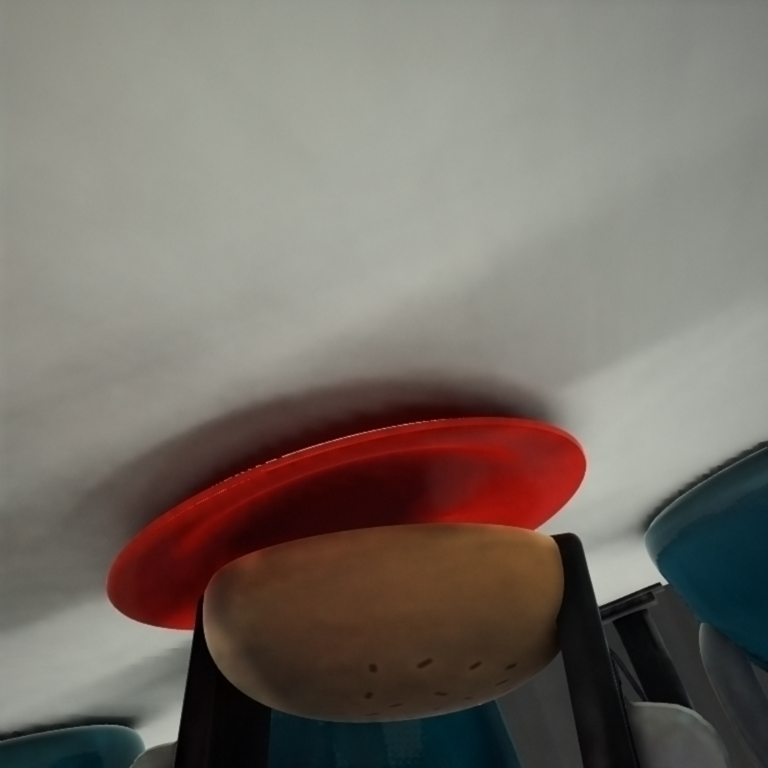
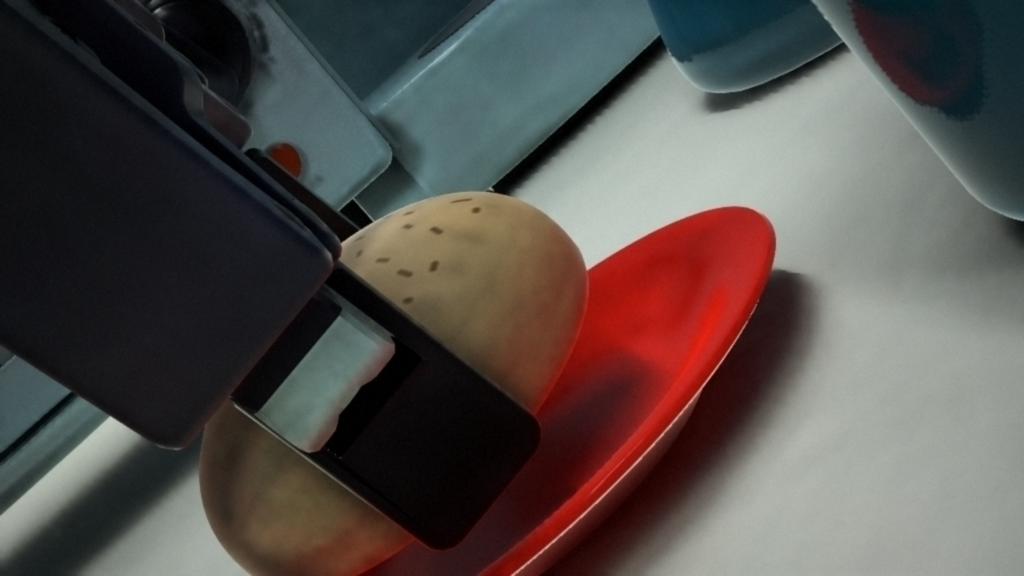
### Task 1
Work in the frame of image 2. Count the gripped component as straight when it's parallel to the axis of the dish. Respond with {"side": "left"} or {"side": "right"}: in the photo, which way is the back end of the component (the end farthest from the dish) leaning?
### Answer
{"side": "left"}
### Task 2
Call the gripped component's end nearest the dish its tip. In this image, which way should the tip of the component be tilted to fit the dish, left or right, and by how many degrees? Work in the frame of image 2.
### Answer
Left, 4 degrees
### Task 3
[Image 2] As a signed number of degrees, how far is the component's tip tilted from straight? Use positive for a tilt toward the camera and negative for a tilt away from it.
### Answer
-11°
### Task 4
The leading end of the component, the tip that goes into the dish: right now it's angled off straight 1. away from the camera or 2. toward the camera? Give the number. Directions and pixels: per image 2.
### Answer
1
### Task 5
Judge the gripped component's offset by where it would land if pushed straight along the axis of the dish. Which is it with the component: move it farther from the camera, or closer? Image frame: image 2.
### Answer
Move it closer to the camera, 7.3 mm.
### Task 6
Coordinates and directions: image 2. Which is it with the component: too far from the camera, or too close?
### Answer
Too far from the camera, 7.3 mm.
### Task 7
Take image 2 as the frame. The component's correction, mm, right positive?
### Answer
5.6 mm
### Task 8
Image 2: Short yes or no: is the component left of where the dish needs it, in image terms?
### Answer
Yes
